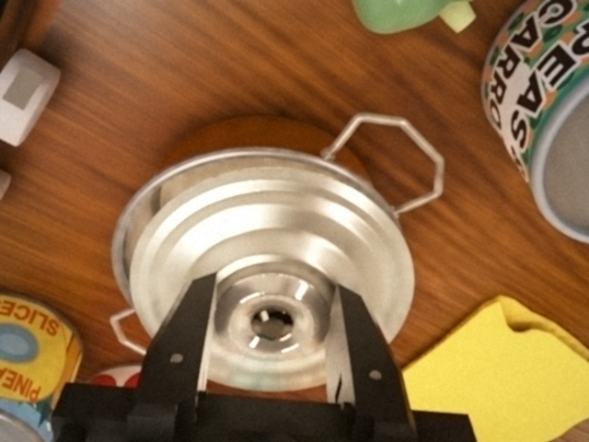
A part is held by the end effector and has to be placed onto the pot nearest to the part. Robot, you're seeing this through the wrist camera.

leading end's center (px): [273, 291]
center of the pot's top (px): [260, 273]
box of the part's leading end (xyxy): [132, 165, 412, 387]
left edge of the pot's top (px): [111, 269]
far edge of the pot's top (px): [258, 364]
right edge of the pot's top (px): [405, 277]
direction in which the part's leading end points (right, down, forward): [-0.02, -0.53, 0.85]
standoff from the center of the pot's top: 8.4 mm
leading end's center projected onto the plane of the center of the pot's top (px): [273, 273]
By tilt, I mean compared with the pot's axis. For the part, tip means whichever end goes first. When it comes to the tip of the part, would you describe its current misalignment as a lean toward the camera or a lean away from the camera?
Away
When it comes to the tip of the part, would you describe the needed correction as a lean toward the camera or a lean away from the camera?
Toward
